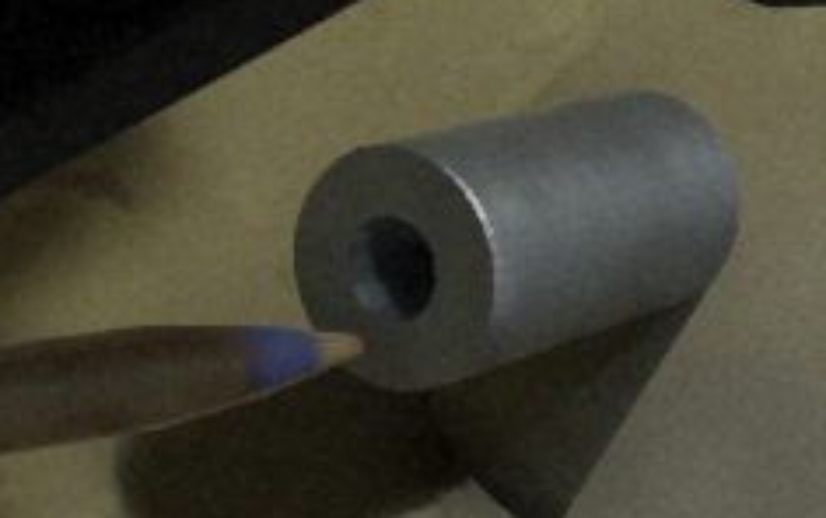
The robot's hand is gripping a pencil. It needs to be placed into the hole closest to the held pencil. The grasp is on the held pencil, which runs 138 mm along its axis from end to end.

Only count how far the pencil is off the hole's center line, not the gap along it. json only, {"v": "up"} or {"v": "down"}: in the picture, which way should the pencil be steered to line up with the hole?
{"v": "up"}

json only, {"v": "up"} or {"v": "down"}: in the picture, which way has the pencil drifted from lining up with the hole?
{"v": "down"}

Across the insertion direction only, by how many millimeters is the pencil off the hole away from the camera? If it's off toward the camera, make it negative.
+1.9 mm

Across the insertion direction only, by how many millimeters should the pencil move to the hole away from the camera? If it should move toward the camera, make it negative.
-1.9 mm

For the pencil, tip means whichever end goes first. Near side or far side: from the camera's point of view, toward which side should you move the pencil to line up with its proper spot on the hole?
Near side

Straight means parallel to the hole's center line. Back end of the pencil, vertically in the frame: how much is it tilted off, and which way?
6°, up

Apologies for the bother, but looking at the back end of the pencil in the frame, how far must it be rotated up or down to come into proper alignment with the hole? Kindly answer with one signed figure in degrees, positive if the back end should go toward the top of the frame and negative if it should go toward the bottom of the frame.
-6°

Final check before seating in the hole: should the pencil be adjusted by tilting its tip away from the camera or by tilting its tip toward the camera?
It should be adjusted by tilting its tip 8° away from the camera.
